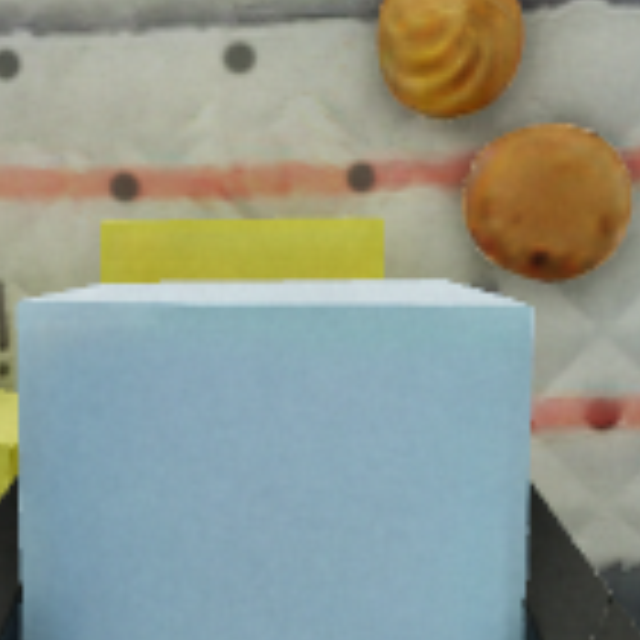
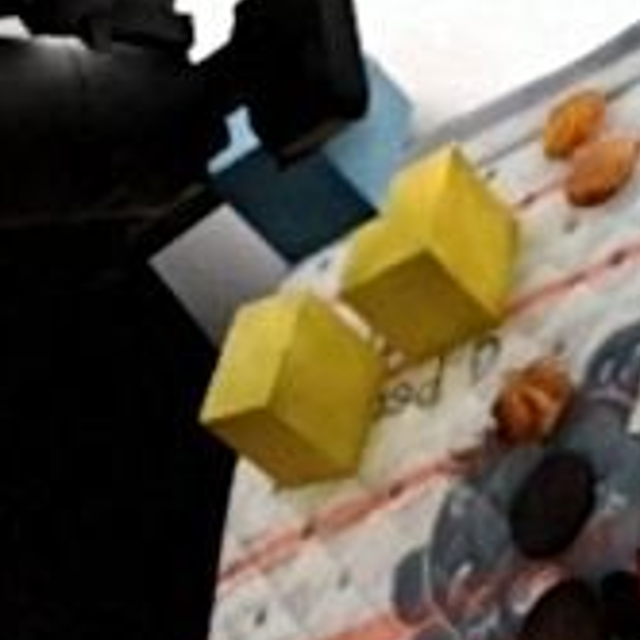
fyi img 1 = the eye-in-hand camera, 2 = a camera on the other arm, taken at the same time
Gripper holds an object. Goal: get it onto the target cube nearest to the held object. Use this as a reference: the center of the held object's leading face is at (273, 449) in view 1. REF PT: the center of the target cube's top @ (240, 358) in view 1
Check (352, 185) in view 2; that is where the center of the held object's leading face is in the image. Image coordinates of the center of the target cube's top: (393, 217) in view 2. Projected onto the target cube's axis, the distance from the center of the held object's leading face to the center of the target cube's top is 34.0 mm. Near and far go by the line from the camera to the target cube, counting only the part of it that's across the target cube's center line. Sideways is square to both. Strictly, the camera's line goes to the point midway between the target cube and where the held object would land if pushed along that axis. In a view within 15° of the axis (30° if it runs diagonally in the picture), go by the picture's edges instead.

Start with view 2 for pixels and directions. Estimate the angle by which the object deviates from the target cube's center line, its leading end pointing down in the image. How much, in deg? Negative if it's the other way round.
-1
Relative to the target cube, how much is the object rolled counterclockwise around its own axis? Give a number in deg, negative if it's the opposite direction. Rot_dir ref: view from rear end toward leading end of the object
0
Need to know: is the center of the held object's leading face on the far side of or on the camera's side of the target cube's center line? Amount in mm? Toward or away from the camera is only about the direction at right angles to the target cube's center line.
Camera's side, 14.5 mm
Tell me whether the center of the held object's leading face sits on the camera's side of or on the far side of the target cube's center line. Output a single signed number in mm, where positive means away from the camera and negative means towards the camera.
-14.5
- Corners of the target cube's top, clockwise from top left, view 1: (96, 217), (386, 216), (384, 499), (100, 496)
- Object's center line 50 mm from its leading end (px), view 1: (270, 534)
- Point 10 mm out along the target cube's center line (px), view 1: (239, 363)
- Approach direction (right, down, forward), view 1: [0.05, -0.06, 1.00]
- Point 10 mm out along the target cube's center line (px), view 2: (380, 203)
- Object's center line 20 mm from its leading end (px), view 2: (323, 156)
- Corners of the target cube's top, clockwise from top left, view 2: (362, 191), (454, 141), (428, 246), (334, 297)
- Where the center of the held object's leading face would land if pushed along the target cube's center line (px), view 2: (398, 235)
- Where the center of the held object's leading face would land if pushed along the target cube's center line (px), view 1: (274, 419)
